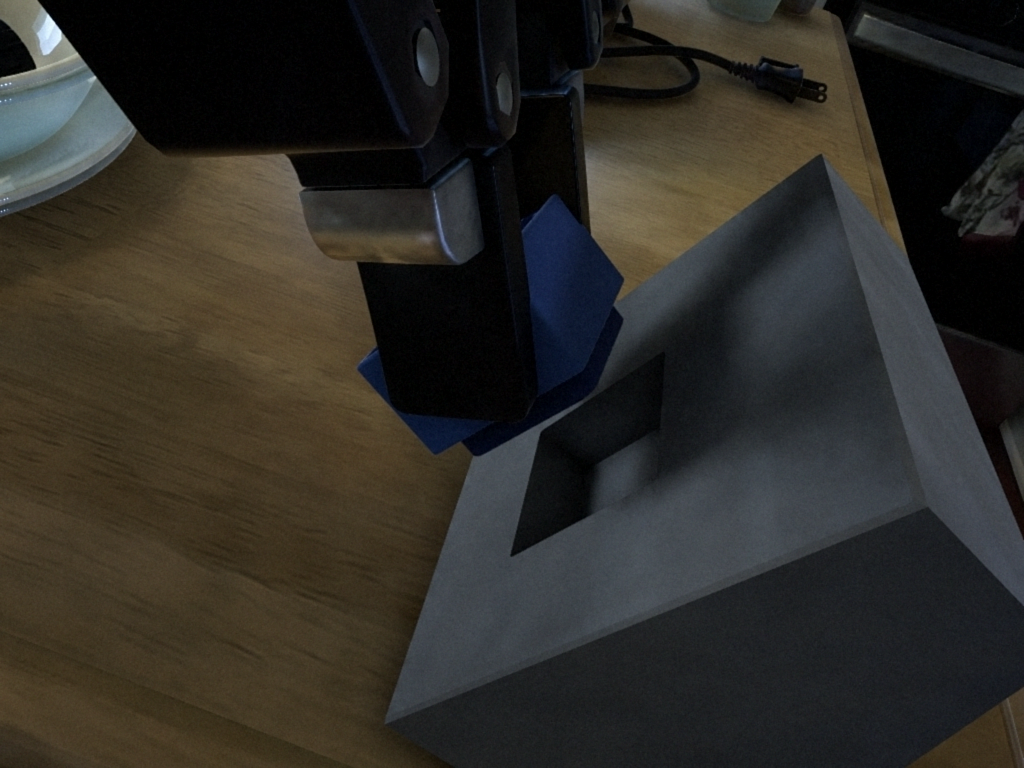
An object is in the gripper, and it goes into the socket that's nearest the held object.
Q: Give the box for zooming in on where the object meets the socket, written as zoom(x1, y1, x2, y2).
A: zoom(350, 230, 830, 710)
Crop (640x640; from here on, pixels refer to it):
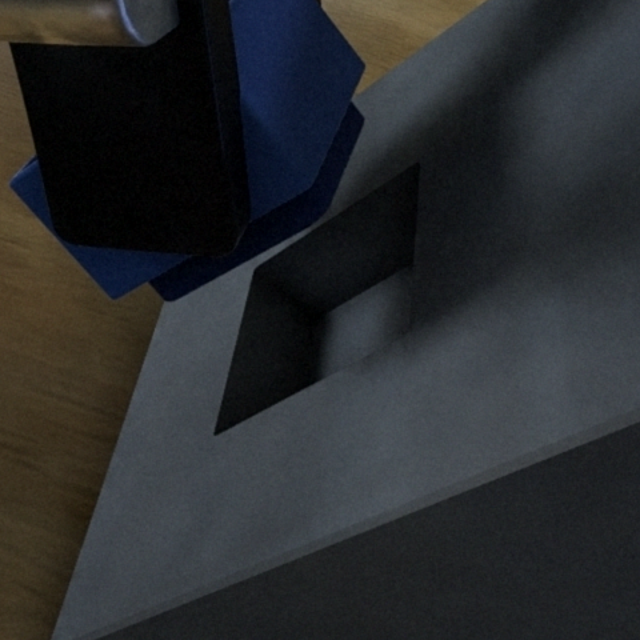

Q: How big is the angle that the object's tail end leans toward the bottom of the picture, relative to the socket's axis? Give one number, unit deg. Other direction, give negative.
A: -9

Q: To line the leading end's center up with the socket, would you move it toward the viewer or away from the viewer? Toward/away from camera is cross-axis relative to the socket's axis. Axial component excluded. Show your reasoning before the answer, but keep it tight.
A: Leading end at (267, 209), socket at (318, 295)
Gap along the axis ≈ 14.6 mm
Pushed straight in, it lands at (346, 277)
Its miss has a component of 9.0 px toward the viewer
Scale that way ≈ 3.46 px/mm
Offset = 9.0 / 3.46 = 2.6 mm
Final answer: away

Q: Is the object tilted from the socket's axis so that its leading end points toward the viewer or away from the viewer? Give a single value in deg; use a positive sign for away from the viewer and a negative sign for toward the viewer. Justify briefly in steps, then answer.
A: Leading end at (267, 209)
10 mm back along its center line: (217, 148)
If it were straight, that would be at (210, 158)
The difference has a component of 2.1 px away from the viewer
At about 2.36 px/mm, that's 2.1 / 2.36 = 0.9 mm
Its tail end leans asin(0.9 / 10) = 5° that way, so its leading end points toward the viewer
Final answer: -5

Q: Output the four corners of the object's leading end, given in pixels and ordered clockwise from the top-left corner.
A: (223, 201), (371, 112), (327, 218), (158, 311)

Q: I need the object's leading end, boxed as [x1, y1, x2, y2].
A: [158, 112, 371, 311]

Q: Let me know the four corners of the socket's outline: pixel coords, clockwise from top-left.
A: (254, 268), (420, 160), (408, 333), (212, 437)

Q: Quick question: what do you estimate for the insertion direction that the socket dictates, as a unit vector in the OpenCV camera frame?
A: [0.72, 0.62, 0.32]

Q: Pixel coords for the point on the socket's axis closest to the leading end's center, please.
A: (240, 228)
